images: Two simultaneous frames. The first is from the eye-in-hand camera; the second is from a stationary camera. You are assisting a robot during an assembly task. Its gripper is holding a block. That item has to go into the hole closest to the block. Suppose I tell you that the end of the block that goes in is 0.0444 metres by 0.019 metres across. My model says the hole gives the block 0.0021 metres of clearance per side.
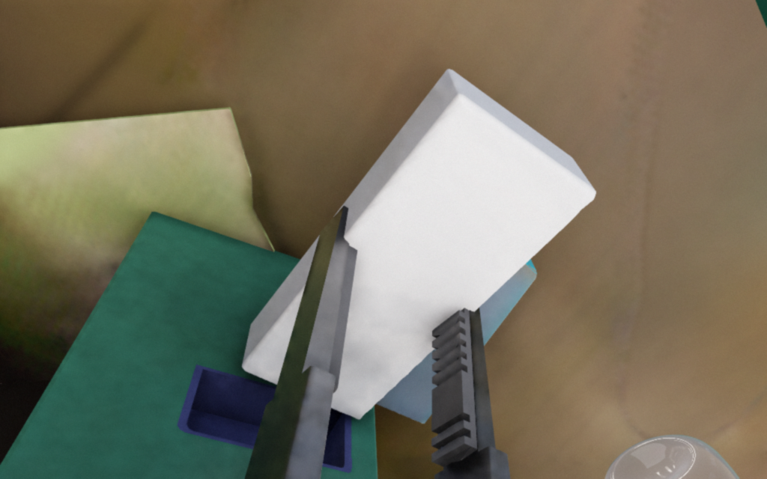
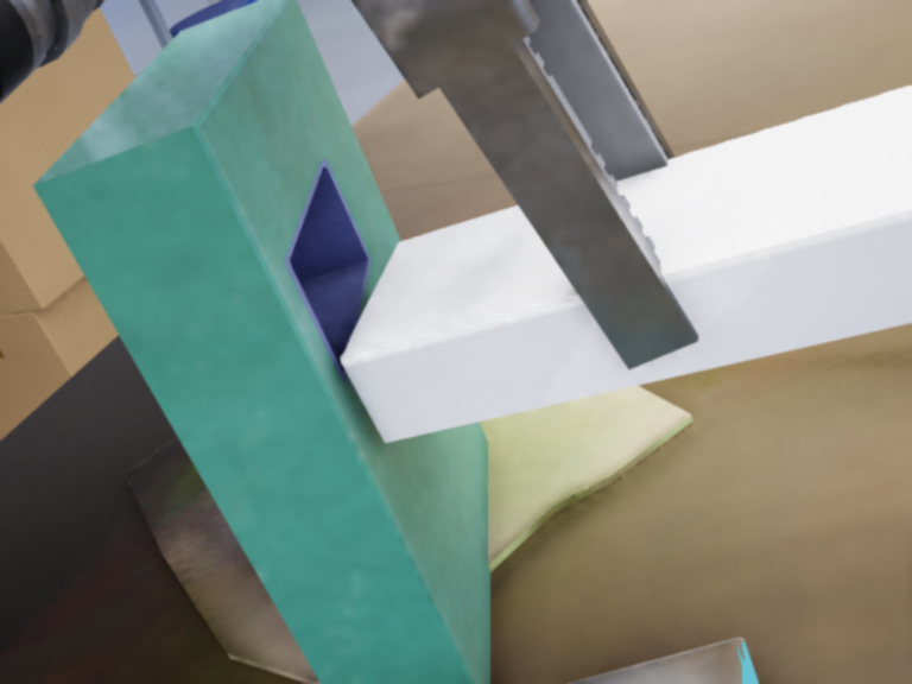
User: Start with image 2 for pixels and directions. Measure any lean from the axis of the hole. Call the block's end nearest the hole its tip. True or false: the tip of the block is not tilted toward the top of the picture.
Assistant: False
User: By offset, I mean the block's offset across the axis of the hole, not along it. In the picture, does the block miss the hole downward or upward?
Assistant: It misses downward in the picture.
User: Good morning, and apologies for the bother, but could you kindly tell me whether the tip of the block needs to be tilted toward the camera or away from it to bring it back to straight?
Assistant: Toward
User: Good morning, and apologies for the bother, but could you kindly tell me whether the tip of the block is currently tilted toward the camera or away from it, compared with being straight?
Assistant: Away
